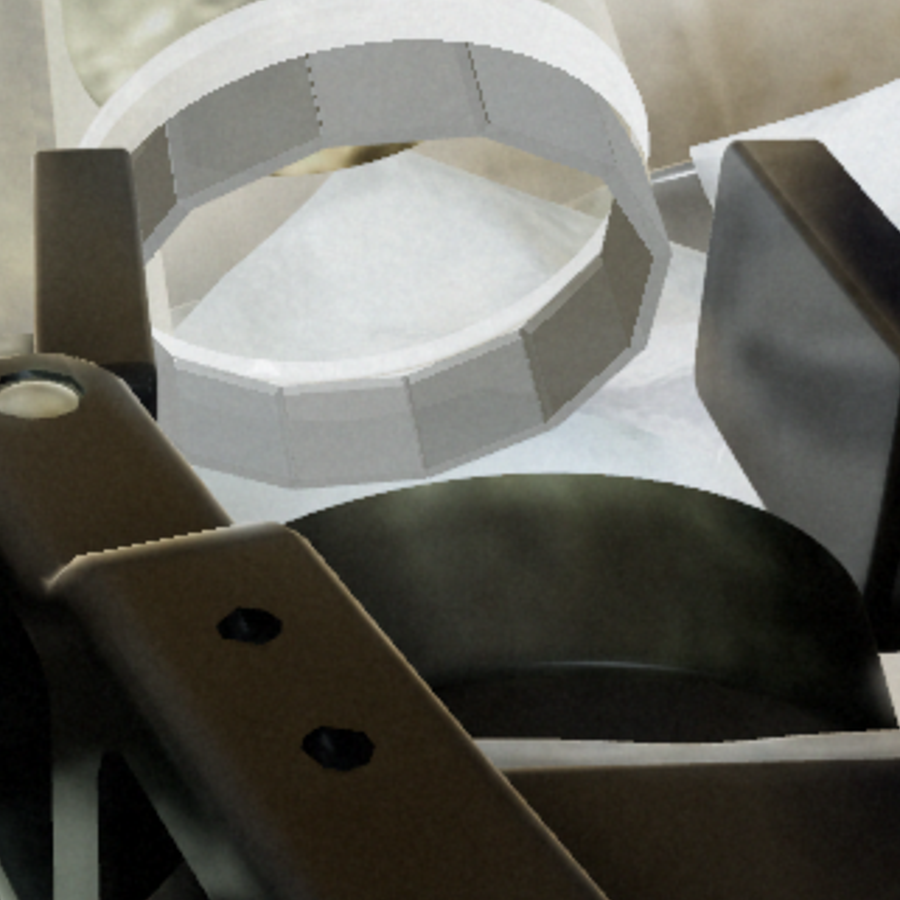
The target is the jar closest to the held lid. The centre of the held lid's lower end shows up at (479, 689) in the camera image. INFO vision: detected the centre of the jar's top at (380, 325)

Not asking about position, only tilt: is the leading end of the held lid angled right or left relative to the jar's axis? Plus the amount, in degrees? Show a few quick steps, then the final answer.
Leading end at (479, 689)
10 mm back along its center line: (501, 826)
If it were straight, that would be at (511, 826)
The difference has a component of 10.0 px left
At about 15.81 px/mm, that's 10.0 / 15.81 = 0.6 mm
Its rear end leans asin(0.6 / 10) = 3° that way, so its leading end points right
Final answer: Right, 3°
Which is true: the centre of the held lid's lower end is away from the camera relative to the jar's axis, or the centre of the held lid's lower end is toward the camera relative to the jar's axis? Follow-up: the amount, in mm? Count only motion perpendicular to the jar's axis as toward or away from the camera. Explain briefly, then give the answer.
Leading end at (479, 689), jar at (380, 325)
Gap along the axis ≈ 33.0 mm
Pushed straight on, it lands at (388, 309)
Its miss has a component of 14.2 px toward the camera
Scale that way ≈ 8.01 px/mm
Offset = 14.2 / 8.01 = 1.8 mm
Final answer: Toward, 1.8 mm
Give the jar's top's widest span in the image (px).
579 px
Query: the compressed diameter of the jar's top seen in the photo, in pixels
352 px
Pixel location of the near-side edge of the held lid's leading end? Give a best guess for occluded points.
(431, 479)
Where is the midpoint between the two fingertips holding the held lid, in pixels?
(410, 252)
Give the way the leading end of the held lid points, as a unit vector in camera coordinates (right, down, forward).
[-0.03, -0.77, 0.64]
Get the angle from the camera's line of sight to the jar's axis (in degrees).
53°
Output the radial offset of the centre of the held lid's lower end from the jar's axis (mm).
2.0 mm
